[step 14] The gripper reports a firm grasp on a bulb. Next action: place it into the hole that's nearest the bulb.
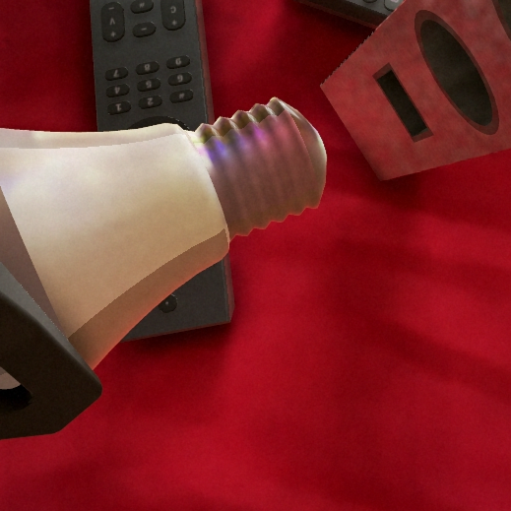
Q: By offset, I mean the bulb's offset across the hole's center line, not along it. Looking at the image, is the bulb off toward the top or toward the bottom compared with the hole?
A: It's off toward the top of the image.
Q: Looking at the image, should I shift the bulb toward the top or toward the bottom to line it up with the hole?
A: Shift it toward the bottom of the image.
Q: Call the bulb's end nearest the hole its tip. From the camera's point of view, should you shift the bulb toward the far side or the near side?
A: The far side
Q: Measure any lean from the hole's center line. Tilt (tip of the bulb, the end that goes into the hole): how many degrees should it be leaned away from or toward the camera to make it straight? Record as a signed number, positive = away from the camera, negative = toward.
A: -4°
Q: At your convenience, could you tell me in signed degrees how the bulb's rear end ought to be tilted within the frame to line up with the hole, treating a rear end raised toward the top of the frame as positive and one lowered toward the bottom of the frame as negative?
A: -11°
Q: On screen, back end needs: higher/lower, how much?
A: Lower, 11°
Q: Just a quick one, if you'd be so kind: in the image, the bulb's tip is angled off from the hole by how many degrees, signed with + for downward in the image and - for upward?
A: +11°
